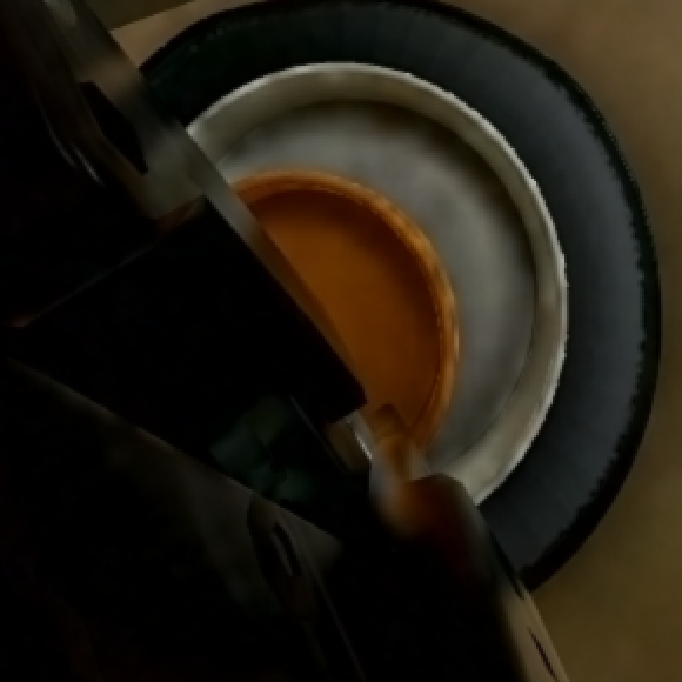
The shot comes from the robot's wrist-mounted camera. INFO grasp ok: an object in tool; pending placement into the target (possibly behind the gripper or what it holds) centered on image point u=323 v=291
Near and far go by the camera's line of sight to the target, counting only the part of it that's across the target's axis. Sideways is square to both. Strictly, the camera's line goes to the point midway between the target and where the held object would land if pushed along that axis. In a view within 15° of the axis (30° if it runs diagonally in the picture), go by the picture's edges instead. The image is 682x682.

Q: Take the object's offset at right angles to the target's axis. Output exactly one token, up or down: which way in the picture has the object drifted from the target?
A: down
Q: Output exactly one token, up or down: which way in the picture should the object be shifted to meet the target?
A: up
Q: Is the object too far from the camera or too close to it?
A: Too far from the camera, by 3.8 mm.
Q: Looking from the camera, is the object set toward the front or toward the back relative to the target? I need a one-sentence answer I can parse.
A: It is set toward the back.
